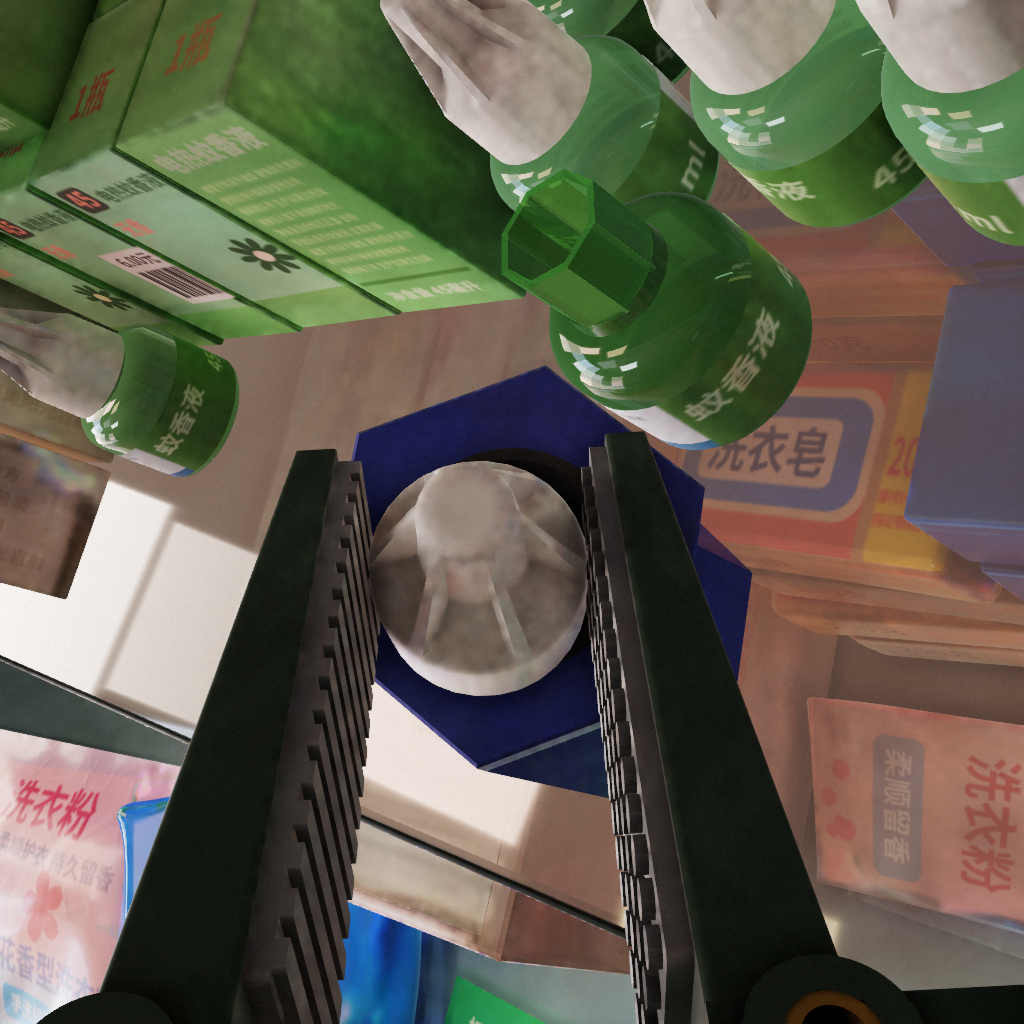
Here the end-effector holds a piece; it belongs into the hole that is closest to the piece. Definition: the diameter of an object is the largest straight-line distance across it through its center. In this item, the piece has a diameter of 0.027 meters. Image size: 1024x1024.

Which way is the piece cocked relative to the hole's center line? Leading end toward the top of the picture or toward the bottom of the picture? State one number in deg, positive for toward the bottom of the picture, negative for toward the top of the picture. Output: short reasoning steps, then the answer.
Leading end at (483, 593)
30 mm back along its center line: (470, 533)
If it were straight, that would be at (472, 546)
The difference has a component of 13.5 px toward the top of the picture
At about 9.22 px/mm, that's 13.5 / 9.22 = 1.5 mm
Its rear end leans asin(1.5 / 30) = 3° that way, so its leading end points toward the bottom of the picture
Final answer: 3
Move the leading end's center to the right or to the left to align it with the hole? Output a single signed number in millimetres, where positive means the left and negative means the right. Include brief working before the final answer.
Leading end at (483, 593), hole at (512, 557)
Gap along the axis ≈ 5.9 mm
Pushed straight in, it lands at (485, 600)
Its miss has a component of 26.7 px to the left
Scale that way ≈ 7.29 px/mm
Offset = 26.7 / 7.29 = 3.7 mm
Final answer: -3.7
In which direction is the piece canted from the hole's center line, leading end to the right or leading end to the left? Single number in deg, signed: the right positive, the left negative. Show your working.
Leading end at (483, 593)
30 mm back along its center line: (470, 533)
If it were straight, that would be at (472, 546)
The difference has a component of 2.1 px to the left
At about 9.42 px/mm, that's 2.1 / 9.42 = 0.2 mm
Its rear end leans asin(0.2 / 30) = 0° that way
Final answer: 0
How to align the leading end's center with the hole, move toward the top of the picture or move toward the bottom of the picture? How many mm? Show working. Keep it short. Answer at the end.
Leading end at (483, 593), hole at (512, 557)
Gap along the axis ≈ 5.9 mm
Pushed straight in, it lands at (485, 600)
Its miss has a component of 42.3 px toward the bottom of the picture
Scale that way ≈ 7.2 px/mm
Offset = 42.3 / 7.2 = 5.9 mm
Final answer: 5.9 mm up
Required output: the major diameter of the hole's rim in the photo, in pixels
204
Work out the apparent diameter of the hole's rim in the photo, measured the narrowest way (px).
198
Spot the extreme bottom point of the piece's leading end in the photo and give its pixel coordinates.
(483, 696)
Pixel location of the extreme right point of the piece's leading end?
(587, 592)
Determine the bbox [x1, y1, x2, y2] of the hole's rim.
[410, 460, 614, 659]
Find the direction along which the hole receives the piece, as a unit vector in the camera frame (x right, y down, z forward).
[0.02, 0.23, 0.97]
